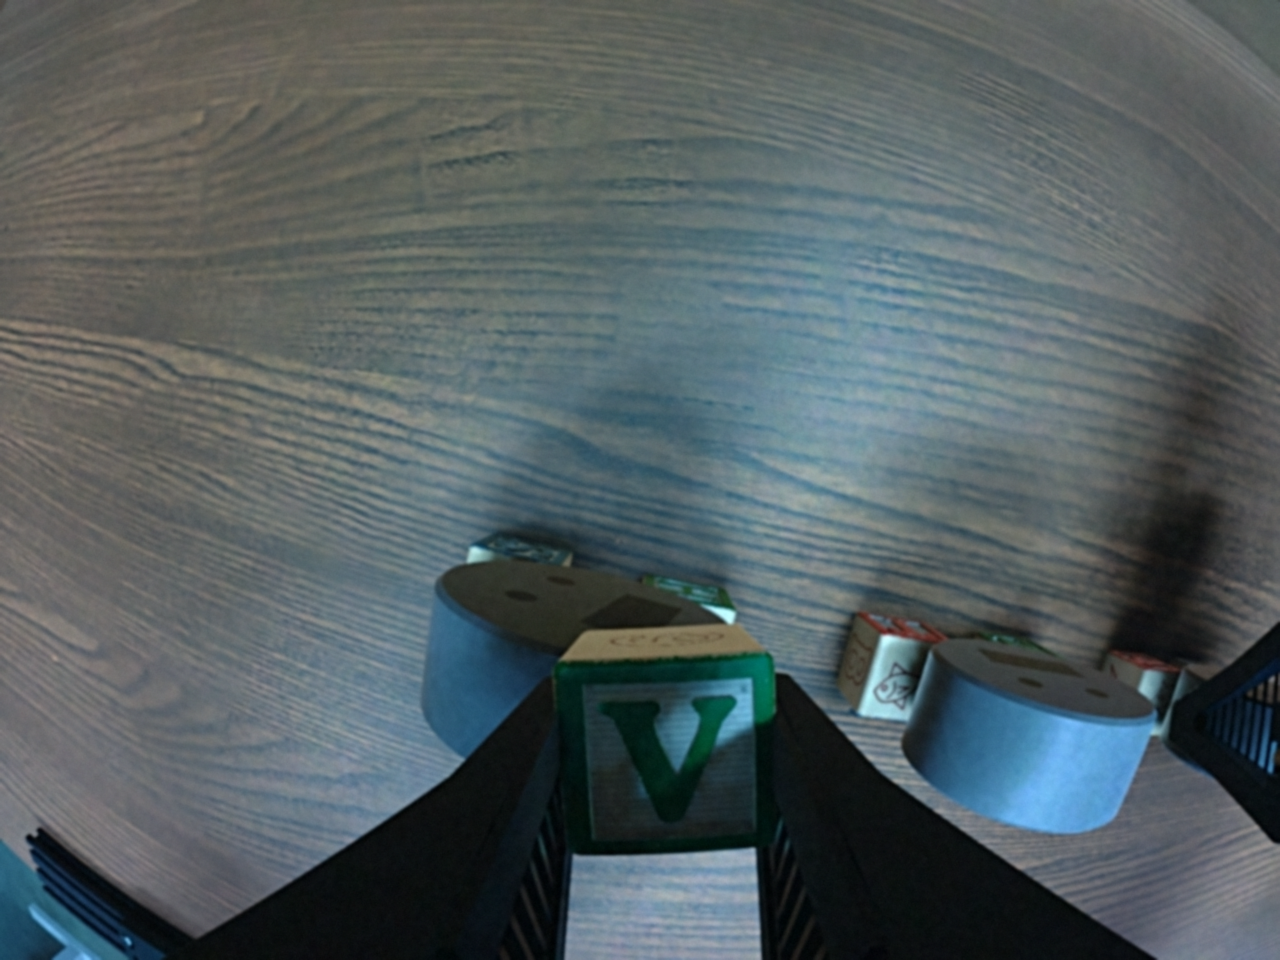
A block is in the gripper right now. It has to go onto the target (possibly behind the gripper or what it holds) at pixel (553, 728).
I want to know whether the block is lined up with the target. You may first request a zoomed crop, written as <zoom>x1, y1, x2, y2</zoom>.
<zoom>330, 360, 930, 960</zoom>
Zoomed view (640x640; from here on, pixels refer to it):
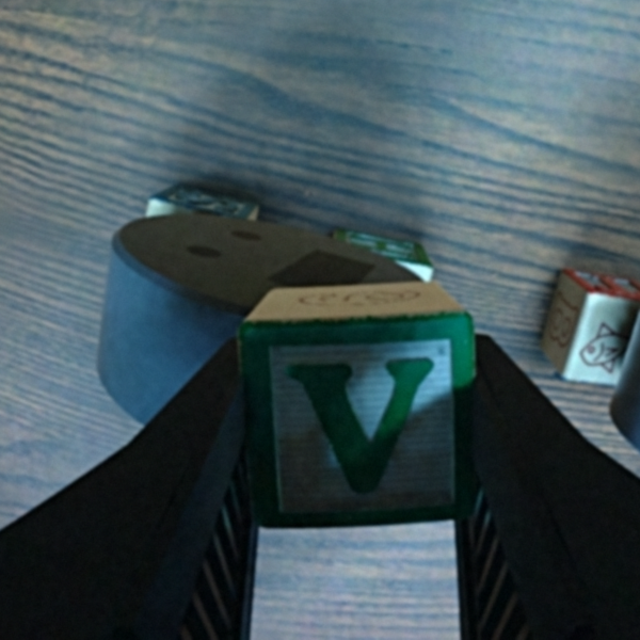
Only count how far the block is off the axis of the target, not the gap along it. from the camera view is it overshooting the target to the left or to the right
to the right
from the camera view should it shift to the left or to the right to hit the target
to the left
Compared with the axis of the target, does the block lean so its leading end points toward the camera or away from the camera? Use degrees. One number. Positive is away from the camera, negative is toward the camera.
9
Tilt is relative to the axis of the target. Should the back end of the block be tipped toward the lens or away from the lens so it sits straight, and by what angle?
Away from the lens, 9°
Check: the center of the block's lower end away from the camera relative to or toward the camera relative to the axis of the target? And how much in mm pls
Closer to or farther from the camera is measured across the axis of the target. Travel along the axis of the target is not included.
Toward, 10.9 mm
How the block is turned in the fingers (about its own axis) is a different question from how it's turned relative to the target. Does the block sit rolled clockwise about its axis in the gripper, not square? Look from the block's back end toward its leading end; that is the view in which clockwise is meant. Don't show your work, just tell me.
No
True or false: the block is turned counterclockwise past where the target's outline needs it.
True
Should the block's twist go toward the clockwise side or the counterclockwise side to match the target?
clockwise
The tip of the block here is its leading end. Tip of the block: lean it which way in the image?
Left
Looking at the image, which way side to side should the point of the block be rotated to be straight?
Left
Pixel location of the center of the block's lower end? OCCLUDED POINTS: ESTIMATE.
(357, 369)
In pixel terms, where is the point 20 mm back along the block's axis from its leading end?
(359, 405)
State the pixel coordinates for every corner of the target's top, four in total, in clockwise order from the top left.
(204, 301), (302, 323), (269, 473), (181, 452)
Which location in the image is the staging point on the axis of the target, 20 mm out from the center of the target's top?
(217, 448)
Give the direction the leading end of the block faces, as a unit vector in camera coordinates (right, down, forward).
[0.03, 0.11, 0.99]
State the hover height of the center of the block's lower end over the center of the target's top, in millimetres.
4.1 mm
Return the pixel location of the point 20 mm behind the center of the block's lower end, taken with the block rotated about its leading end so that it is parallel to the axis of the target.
(359, 425)
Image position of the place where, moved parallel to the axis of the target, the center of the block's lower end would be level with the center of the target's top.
(357, 359)
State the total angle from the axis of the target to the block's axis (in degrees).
9°
